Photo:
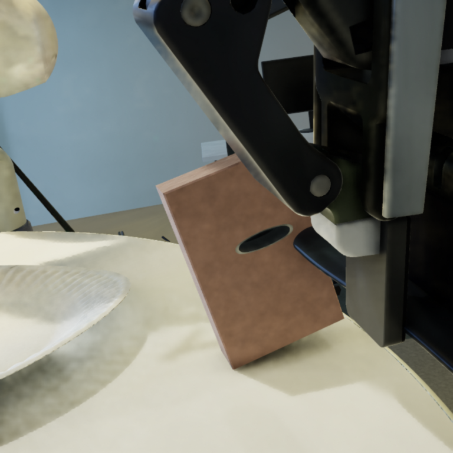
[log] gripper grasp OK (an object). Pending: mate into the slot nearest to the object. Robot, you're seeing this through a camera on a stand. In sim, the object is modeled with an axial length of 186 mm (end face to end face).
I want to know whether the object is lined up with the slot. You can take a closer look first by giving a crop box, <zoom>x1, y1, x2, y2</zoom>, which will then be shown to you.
<zoom>210, 140, 370, 300</zoom>
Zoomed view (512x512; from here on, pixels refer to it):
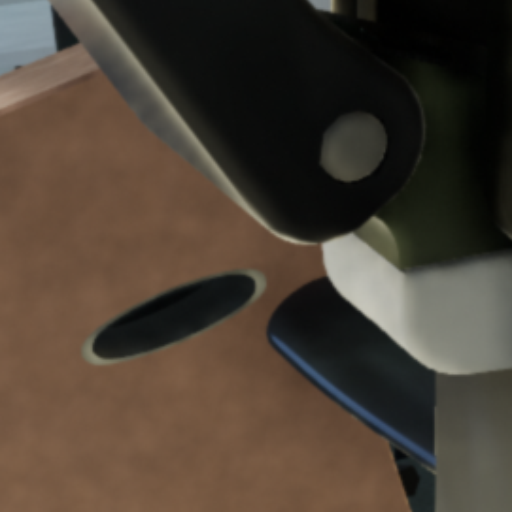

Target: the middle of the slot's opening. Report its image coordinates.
[174, 316]

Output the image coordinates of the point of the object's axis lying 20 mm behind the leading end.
[387, 341]

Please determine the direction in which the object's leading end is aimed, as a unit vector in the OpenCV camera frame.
[-0.28, -0.29, 0.91]

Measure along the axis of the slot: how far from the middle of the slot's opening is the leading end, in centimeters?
1.74 cm

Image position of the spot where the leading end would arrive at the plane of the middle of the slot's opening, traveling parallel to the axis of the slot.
[264, 259]

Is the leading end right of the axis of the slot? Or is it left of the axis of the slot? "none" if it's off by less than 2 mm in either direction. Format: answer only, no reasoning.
Right

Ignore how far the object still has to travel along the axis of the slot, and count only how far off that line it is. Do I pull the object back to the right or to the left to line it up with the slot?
left

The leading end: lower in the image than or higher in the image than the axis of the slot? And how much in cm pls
Higher, 0.67 cm

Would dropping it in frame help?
Yes

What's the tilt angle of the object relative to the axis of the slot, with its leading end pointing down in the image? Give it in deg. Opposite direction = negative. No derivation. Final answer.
-5

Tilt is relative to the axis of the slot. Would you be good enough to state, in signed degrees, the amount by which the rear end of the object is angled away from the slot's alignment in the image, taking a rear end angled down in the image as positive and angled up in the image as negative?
+5°

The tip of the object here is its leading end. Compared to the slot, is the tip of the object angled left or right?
Left.

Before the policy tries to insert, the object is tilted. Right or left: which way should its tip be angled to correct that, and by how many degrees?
Right, 2 degrees
